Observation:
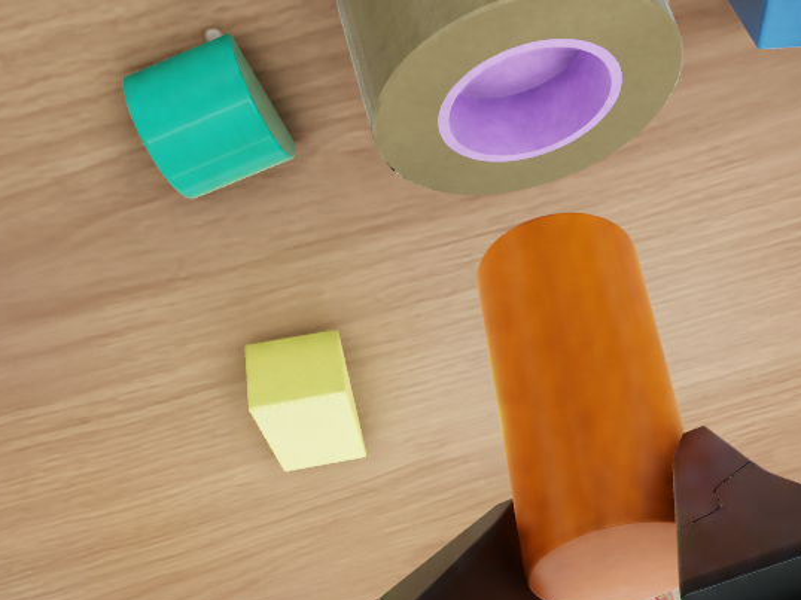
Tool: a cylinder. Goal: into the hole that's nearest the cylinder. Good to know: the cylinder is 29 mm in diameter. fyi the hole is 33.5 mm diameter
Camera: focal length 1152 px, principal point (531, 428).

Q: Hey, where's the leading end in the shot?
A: (556, 268)

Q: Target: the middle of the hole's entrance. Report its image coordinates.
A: (530, 104)

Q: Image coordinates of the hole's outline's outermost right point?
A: (611, 76)

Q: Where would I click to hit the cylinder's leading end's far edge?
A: (571, 315)

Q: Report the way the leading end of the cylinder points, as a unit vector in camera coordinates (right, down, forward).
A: [-0.15, -0.83, 0.54]

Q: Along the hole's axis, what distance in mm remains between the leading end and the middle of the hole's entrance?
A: 41 mm

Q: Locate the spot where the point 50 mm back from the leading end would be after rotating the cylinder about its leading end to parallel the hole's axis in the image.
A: (640, 529)

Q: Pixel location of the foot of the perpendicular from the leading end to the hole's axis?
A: (589, 283)

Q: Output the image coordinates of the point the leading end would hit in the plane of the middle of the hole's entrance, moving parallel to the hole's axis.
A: (496, 82)

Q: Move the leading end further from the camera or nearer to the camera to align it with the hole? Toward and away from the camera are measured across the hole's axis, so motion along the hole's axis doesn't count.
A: further

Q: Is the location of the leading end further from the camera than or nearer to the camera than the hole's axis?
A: nearer

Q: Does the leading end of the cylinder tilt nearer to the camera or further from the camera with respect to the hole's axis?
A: further

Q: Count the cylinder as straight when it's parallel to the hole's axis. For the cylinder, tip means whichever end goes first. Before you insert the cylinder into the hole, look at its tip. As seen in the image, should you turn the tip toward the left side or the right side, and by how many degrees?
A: The left side, 4 degrees

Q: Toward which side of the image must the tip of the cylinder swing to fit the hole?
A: Left

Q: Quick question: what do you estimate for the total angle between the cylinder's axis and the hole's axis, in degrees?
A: 15 deg
